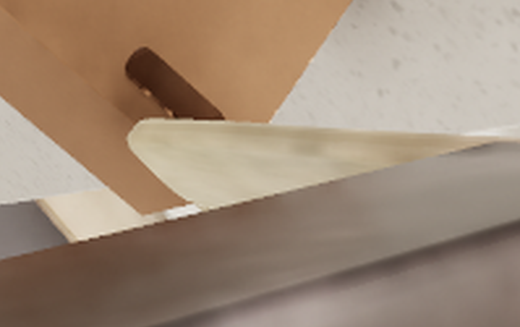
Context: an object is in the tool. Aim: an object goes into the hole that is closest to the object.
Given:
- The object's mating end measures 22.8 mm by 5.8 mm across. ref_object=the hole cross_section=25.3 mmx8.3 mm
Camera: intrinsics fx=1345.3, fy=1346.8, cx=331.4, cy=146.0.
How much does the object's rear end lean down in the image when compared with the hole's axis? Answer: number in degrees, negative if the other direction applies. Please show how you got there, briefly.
Leading end at (157, 161)
50 mm back along its center line: (297, 176)
If it were straight, that would be at (283, 122)
The difference has a component of 55.3 px down in the image
At about 5.95 px/mm, that's 55.3 / 5.95 = 9.3 mm
Its rear end leans asin(9.3 / 50) = 11° that way, so its leading end points up in the image
=> +11
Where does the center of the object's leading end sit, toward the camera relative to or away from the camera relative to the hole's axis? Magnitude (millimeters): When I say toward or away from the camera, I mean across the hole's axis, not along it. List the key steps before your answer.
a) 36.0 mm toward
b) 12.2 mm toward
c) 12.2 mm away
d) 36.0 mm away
Leading end at (157, 161), hole at (176, 96)
Gap along the axis ≈ 6.3 mm
Pushed straight in, it lands at (144, 165)
Its miss has a component of 53.6 px toward the camera
Scale that way ≈ 4.4 px/mm
Offset = 53.6 / 4.4 = 12.2 mm
=> b
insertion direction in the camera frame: [-0.53, 0.14, 0.84]
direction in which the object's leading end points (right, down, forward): [-0.58, -0.04, 0.81]
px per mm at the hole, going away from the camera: 4.3
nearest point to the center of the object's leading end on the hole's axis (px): (189, 90)
